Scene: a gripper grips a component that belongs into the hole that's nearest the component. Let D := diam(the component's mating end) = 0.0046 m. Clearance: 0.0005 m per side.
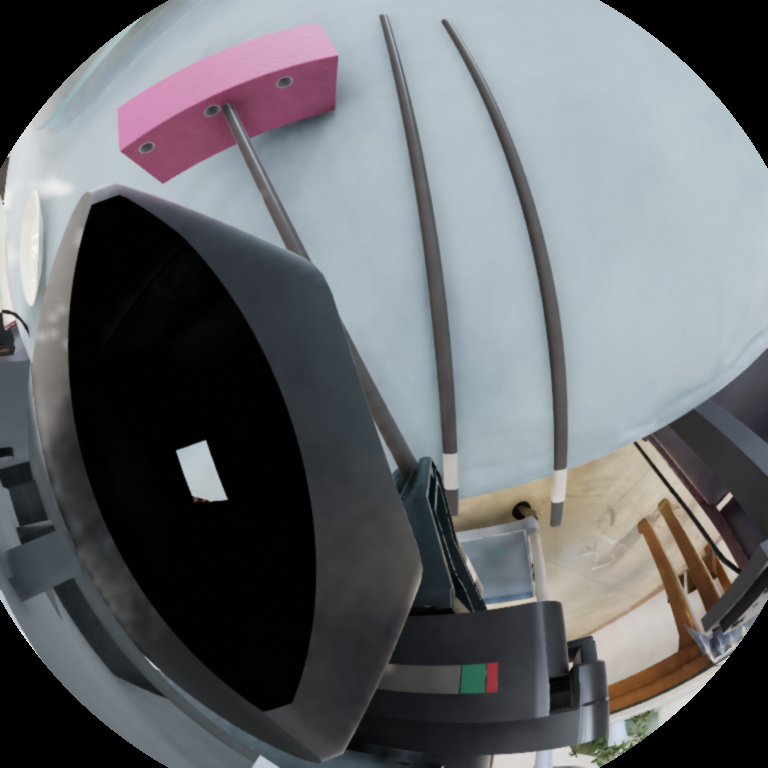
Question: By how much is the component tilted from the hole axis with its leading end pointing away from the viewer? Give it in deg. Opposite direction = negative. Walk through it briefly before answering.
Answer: If it were straight, the component would be seen about 45° from end-on
It's seen about 48° from end-on
Its tail end leans 48 - 45 = 3° away from the viewer, so its leading end points toward the viewer
So: -3
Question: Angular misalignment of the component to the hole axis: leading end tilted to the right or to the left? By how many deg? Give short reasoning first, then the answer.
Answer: Leading end at (226, 105)
50 mm back along its center line: (272, 202)
If it were straight, that would be at (259, 204)
The difference has a component of 14.0 px to the right
At about 3.09 px/mm, that's 14.0 / 3.09 = 4.5 mm
Its tail end leans asin(4.5 / 50) = 5° that way, so its leading end points to the left
So: 5° left
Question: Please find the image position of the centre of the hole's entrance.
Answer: (212, 110)
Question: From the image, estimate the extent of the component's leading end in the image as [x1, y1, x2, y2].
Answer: [220, 101, 231, 109]
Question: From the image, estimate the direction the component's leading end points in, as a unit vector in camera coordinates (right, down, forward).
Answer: [-0.43, -0.85, -0.32]
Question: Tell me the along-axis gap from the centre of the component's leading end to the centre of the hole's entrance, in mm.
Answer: 0.8
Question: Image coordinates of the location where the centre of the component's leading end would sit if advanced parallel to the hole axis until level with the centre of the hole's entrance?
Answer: (225, 104)
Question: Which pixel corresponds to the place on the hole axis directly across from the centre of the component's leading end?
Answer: (212, 112)
